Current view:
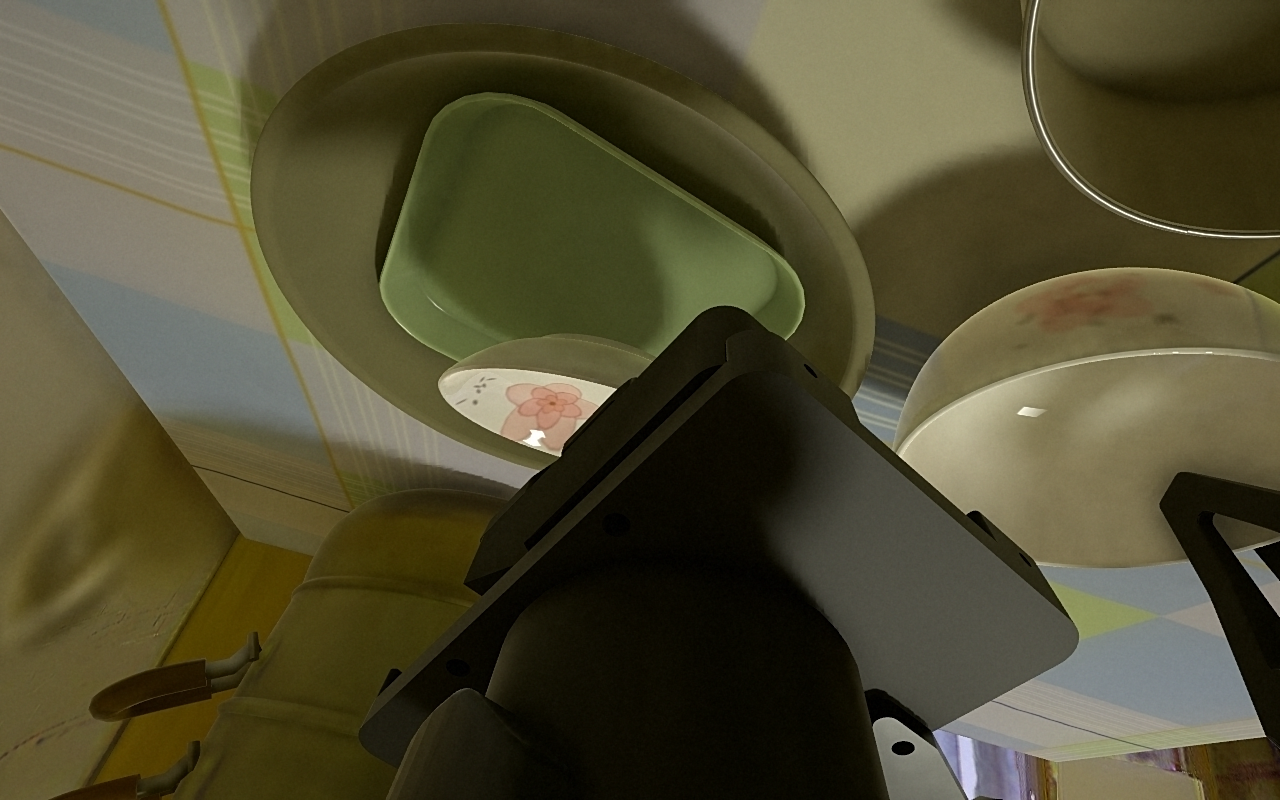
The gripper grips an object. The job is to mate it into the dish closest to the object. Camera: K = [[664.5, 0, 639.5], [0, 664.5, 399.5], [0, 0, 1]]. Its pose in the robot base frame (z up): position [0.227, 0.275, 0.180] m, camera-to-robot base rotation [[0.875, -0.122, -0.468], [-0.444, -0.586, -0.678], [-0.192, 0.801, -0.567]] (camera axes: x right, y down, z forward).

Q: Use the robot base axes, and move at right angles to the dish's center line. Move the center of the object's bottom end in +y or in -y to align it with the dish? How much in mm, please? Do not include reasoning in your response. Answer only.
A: +y, 9 mm
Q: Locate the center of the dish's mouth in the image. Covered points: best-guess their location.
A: [558, 337]
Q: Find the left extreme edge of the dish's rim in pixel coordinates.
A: [271, 244]
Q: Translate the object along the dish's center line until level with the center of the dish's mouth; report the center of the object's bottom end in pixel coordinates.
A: [611, 346]
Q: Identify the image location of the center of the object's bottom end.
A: [605, 369]
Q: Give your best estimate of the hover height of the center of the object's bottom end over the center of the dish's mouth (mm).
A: 10 mm
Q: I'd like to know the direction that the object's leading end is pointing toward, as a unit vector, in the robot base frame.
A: [0.16, 0.23, -0.96]
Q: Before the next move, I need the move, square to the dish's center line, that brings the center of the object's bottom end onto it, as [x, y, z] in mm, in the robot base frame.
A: [-17.2, 9.1, 0.0]
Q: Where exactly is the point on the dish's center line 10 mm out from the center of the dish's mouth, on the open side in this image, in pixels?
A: [550, 359]
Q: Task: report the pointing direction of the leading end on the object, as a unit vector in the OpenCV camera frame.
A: [0.22, -0.92, 0.32]
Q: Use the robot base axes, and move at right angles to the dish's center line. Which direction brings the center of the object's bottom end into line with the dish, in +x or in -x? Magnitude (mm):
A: -x, 17 mm
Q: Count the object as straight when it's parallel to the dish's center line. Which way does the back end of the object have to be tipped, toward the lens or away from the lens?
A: Toward the lens
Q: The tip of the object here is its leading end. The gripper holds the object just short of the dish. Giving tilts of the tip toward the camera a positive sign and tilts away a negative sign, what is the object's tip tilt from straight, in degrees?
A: +15.8°
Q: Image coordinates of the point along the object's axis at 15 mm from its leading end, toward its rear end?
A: [594, 410]
